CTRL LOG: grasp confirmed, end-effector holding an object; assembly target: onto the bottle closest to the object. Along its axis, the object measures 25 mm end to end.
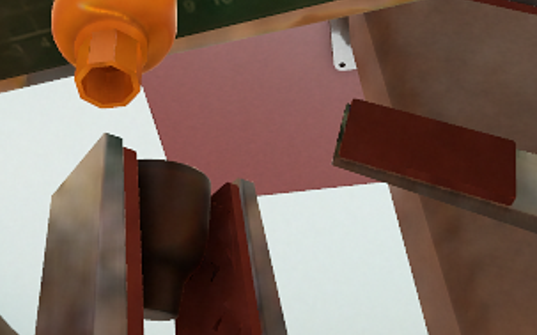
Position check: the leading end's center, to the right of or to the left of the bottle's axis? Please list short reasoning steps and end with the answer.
Leading end at [159, 178], bottle at [107, 85]
Gap along the axis ≈ 30.2 mm
Pushed straight on, it lands at [162, 71]
Its miss has a component of 53.9 px right
Scale that way ≈ 4.55 px/mm
Offset = 53.9 / 4.55 = 11.8 mm
Answer: right
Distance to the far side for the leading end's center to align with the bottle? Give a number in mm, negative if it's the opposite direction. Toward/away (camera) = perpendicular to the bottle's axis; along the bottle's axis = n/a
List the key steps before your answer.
Leading end at [159, 178], bottle at [107, 85]
Gap along the axis ≈ 30.2 mm
Pushed straight on, it lands at [162, 71]
Its miss has a component of 18.2 px to the near side
Scale that way ≈ 3.35 px/mm
Offset = 18.2 / 3.35 = 5.4 mm
Answer: +5.4
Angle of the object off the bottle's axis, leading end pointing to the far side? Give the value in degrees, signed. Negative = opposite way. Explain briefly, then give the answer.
If it were straight, the object would be seen about 50° from end-on
It's seen about 68° from end-on
Its tail end leans 68 - 50 = 18° to the far side, so its leading end points to the near side
Answer: -18
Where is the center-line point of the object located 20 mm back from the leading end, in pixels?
[149, 286]
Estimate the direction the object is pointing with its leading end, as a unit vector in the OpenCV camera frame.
[0.12, -0.86, 0.49]
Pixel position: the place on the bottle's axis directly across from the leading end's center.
[95, 192]
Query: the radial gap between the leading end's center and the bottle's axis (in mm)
13.0 mm
